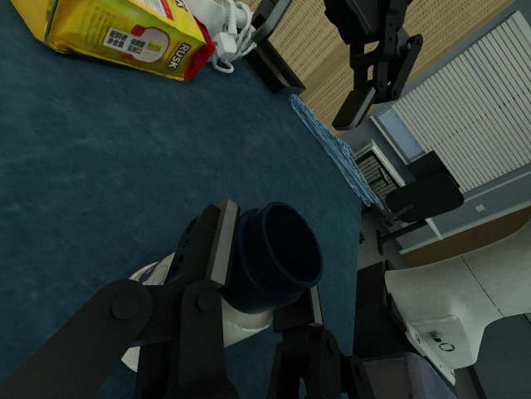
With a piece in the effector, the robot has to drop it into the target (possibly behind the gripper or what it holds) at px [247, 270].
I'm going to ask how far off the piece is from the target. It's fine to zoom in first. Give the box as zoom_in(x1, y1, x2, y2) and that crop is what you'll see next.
zoom_in(100, 170, 320, 390)
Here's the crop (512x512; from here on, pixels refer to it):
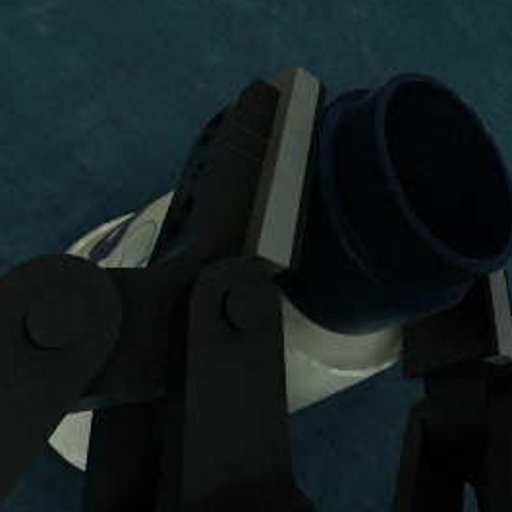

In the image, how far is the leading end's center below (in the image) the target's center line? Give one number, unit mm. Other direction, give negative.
-2.3

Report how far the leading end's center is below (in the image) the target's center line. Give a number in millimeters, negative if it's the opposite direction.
-2.3

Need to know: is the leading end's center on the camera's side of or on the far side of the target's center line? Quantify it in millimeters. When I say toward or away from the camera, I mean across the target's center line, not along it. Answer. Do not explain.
Camera's side, 5.4 mm

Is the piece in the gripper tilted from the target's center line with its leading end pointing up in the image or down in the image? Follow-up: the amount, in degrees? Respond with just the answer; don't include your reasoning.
Up, 1 deg

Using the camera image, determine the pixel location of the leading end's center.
(337, 224)

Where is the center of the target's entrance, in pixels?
(343, 234)

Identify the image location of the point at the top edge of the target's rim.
(292, 127)

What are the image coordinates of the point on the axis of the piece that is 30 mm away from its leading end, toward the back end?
(449, 165)

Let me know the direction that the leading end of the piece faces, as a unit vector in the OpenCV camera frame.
[-0.68, 0.49, 0.54]

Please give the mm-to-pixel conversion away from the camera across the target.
3.4

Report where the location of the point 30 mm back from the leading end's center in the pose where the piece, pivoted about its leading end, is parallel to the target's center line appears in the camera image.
(448, 163)

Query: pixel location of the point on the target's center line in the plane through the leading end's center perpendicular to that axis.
(358, 225)

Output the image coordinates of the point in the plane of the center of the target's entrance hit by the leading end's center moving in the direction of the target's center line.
(322, 233)

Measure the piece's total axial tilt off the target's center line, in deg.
1 deg
